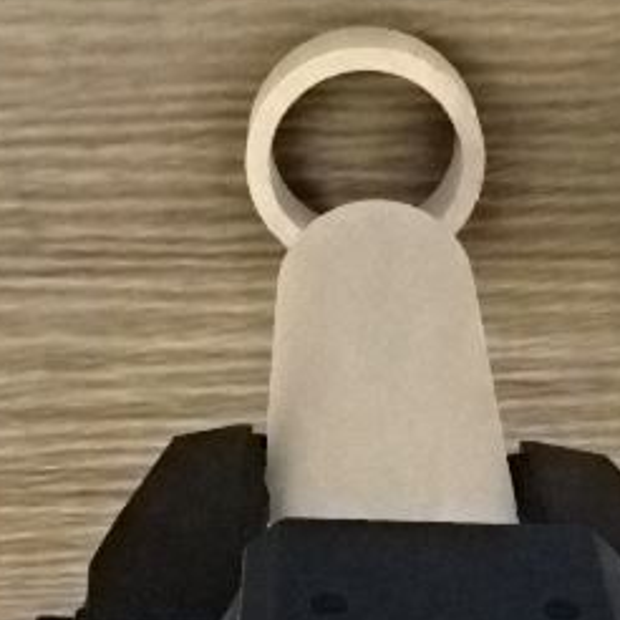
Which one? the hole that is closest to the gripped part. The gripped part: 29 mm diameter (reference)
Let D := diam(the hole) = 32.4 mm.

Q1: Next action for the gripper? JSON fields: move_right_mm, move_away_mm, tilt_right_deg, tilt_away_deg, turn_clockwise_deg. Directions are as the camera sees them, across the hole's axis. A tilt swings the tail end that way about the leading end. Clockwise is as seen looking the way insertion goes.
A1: {"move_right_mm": 0.2, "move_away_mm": -5.4, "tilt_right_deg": 1, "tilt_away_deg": -1, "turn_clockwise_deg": 0}
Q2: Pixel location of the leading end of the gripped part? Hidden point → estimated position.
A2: (375, 291)
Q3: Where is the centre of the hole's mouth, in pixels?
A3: (365, 164)
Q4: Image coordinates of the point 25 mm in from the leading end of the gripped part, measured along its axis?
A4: (379, 366)
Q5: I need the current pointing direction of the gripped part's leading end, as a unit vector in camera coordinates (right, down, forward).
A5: [0.00, -0.40, 0.92]
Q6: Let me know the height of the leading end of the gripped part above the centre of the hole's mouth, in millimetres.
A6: 42.7
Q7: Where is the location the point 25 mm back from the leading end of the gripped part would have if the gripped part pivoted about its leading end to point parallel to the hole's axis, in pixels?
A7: (381, 363)
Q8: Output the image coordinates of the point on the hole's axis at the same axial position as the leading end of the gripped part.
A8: (373, 257)
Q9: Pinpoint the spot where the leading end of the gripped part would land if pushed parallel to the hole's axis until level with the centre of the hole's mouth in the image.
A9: (367, 194)
